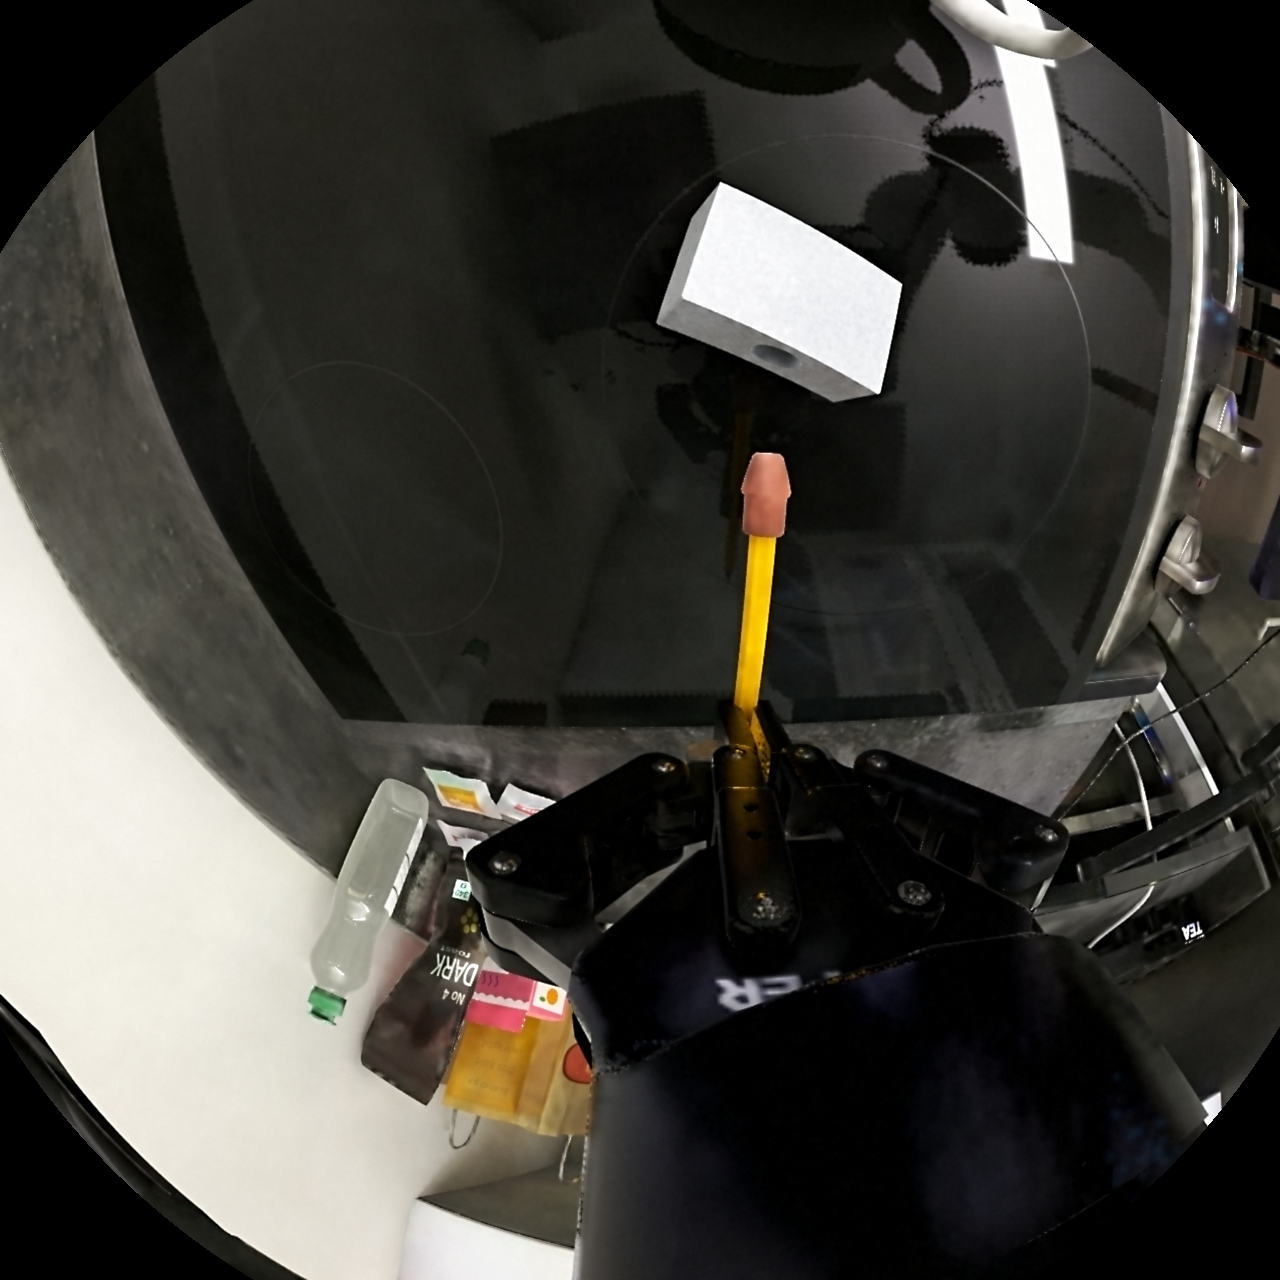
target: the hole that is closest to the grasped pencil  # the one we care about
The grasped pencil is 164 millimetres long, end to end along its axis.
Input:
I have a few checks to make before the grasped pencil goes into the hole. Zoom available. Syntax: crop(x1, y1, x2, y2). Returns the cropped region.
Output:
crop(560, 260, 960, 660)
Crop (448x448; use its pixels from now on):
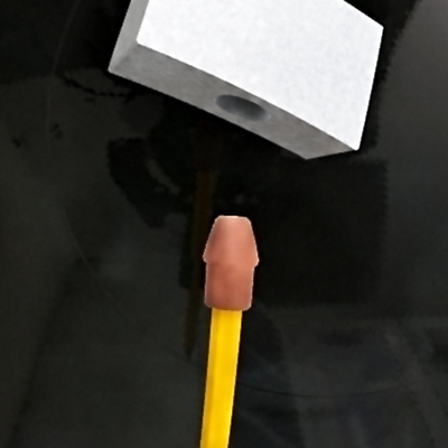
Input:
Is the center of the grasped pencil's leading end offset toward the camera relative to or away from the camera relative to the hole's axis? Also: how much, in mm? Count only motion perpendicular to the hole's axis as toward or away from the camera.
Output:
2.3 mm toward
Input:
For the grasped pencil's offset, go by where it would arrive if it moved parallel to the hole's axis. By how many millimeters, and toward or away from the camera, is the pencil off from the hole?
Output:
2.3 mm toward the camera.
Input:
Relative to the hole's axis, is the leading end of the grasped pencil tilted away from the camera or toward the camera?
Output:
Toward
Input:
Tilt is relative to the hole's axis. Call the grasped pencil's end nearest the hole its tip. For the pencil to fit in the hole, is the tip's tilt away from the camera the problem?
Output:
No
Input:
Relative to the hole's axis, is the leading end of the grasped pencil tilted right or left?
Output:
Left
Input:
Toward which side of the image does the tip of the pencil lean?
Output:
Left
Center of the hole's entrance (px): (242, 108)
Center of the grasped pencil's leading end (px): (233, 216)
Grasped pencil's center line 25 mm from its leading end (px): (226, 315)
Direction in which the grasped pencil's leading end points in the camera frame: [0.01, -0.91, -0.42]
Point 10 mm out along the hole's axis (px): (232, 142)
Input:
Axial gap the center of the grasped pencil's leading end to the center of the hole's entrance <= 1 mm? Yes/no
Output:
No
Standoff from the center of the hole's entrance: 29.4 mm
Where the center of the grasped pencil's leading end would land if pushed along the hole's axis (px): (262, 110)
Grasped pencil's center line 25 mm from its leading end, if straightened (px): (204, 314)
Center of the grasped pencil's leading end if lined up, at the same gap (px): (213, 212)
